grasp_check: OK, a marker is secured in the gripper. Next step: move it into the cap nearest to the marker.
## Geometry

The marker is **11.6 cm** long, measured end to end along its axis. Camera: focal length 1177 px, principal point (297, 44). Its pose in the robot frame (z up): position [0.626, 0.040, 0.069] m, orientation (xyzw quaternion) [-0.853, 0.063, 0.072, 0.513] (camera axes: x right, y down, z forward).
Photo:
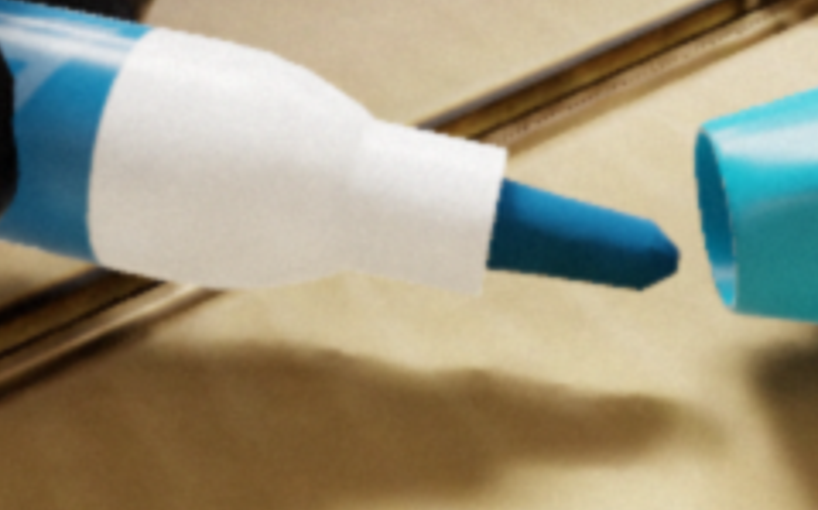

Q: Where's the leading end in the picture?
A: (677, 261)

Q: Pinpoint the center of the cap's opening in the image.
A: (714, 217)

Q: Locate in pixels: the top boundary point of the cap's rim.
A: (700, 131)

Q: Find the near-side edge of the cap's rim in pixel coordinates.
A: (729, 214)

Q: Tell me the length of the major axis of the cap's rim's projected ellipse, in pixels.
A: 174 px

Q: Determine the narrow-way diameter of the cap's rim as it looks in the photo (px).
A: 28 px

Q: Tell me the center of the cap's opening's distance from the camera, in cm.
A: 8.1 cm

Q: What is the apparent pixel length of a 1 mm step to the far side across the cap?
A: 2.6

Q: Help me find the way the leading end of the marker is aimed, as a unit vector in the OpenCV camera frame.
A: [0.96, 0.18, -0.21]

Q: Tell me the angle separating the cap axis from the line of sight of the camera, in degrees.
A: 81°

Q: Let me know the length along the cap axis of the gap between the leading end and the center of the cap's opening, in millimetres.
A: 2 mm

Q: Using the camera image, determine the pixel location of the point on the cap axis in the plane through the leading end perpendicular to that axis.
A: (674, 221)

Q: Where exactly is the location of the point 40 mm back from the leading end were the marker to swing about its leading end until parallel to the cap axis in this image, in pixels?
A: (92, 317)

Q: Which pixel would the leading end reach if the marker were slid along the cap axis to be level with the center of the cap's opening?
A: (717, 258)

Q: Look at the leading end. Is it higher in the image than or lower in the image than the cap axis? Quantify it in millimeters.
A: lower, 3 mm

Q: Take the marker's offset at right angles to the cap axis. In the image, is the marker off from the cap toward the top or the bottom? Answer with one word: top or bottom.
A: bottom

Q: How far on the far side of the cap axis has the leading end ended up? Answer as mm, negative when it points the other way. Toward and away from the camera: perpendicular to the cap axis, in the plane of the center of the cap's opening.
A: 1

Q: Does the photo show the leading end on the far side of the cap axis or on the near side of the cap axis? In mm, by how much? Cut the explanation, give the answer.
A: far side, 1 mm

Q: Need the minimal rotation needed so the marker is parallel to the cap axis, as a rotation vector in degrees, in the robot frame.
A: [-2, -14, 11]

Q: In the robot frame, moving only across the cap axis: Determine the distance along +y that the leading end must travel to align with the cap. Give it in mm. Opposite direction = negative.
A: 1

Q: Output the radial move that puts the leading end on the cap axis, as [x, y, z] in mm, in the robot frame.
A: [0.1, 0.5, 2.9]

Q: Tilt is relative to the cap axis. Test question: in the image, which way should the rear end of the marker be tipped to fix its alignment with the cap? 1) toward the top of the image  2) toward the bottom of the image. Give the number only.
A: 2

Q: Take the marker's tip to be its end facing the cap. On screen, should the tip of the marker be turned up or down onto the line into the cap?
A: up

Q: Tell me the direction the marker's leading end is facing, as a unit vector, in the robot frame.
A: [0.92, -0.30, -0.24]
